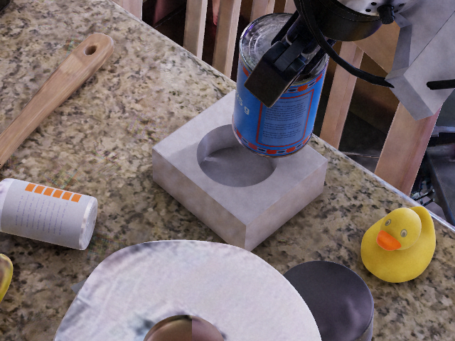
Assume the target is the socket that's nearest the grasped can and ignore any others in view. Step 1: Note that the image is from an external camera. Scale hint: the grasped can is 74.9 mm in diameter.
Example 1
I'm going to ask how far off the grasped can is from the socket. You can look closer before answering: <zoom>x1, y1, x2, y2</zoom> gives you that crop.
<zoom>160, 20, 420, 280</zoom>
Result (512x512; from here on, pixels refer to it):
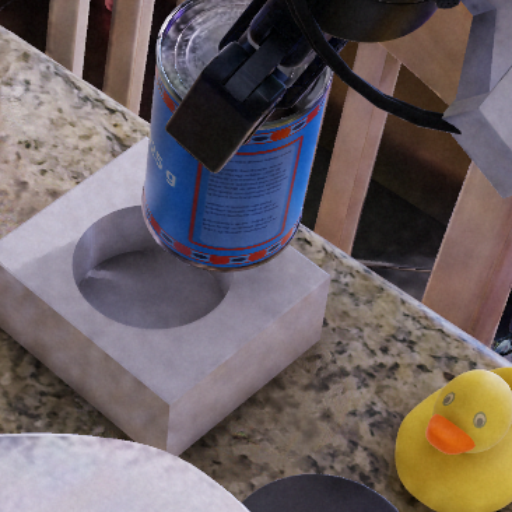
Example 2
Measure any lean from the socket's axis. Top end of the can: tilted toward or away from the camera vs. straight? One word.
toward
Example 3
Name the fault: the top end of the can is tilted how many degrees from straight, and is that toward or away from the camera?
7 degrees toward the camera
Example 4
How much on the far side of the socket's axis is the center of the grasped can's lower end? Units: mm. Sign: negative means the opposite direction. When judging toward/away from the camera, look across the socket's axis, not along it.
15
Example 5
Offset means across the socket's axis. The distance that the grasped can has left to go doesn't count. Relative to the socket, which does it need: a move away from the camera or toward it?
toward
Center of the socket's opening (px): x=152, y=265
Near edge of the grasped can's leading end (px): x=216, y=272
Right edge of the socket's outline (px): x=233, y=272
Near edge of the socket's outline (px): x=146, y=329
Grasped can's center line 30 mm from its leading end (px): x=227, y=167
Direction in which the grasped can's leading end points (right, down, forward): [-0.05, 0.52, 0.85]
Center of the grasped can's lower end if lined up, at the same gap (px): x=155, y=223
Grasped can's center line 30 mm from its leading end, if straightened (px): x=226, y=161
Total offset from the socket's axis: 33 mm
